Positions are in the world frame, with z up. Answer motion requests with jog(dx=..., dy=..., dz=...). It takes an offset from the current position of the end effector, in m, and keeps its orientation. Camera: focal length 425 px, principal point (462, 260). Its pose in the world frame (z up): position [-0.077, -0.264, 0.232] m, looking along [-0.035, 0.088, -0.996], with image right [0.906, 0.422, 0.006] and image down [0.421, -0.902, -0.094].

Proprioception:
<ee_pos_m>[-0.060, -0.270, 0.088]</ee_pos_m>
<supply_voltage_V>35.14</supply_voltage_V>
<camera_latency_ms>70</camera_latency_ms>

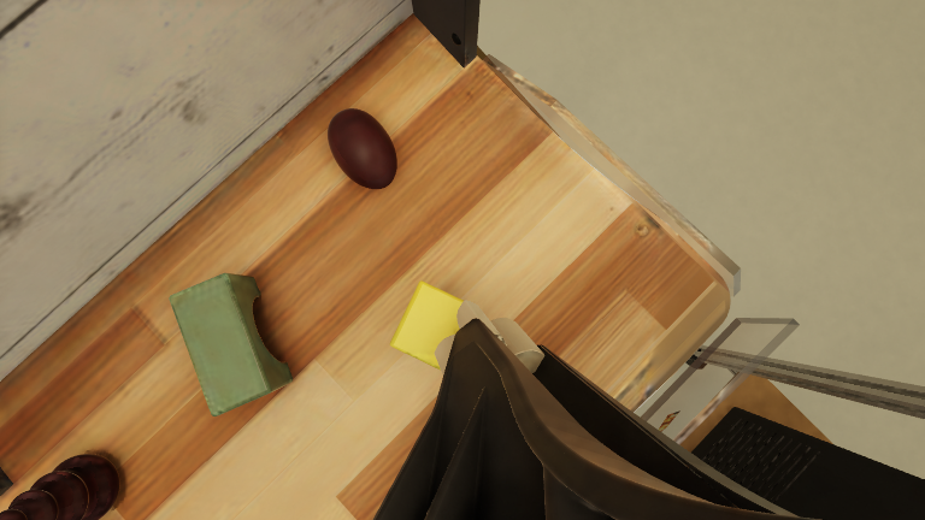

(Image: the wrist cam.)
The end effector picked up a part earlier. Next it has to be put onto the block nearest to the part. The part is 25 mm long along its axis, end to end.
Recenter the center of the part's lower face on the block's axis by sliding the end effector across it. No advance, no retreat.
jog(dx=-0.015, dy=-0.004, dz=0.000)
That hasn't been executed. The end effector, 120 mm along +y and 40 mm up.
jog(dx=0.000, dy=0.120, dz=0.040)
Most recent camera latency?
70 ms
